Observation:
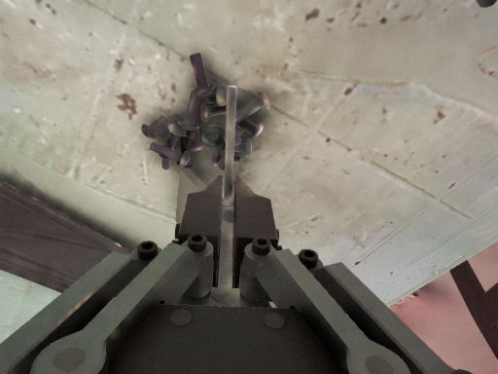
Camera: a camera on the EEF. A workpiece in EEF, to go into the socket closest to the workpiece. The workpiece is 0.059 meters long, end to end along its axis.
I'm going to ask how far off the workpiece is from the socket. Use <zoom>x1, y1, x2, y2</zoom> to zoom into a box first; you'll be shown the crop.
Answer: <zoom>190, 150, 290, 250</zoom>
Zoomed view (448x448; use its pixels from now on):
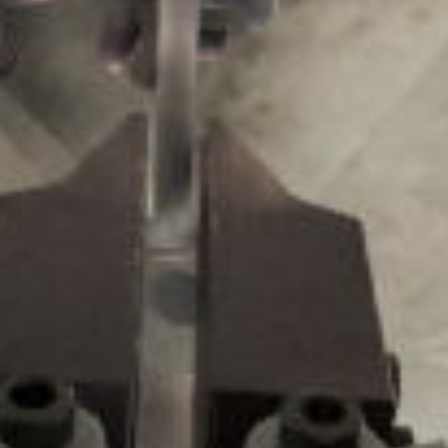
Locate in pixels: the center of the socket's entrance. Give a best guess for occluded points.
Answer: [183, 298]
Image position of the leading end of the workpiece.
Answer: [168, 249]
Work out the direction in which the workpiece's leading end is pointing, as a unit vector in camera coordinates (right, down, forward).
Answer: [-0.06, 0.78, 0.63]
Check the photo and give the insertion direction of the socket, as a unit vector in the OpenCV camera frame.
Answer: [-0.19, 0.74, 0.64]
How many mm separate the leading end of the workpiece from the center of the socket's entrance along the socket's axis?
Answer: 7.2 mm
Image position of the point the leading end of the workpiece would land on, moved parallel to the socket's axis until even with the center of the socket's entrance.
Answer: [158, 296]
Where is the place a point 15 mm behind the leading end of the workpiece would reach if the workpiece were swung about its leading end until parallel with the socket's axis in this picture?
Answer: [192, 142]
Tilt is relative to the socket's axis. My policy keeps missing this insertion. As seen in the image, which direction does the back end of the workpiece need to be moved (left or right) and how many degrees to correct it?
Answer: Right, 8 degrees
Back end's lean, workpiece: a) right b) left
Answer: b
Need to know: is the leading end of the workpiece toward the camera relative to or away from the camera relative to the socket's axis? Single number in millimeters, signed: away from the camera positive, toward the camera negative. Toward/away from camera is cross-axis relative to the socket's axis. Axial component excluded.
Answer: -0.6
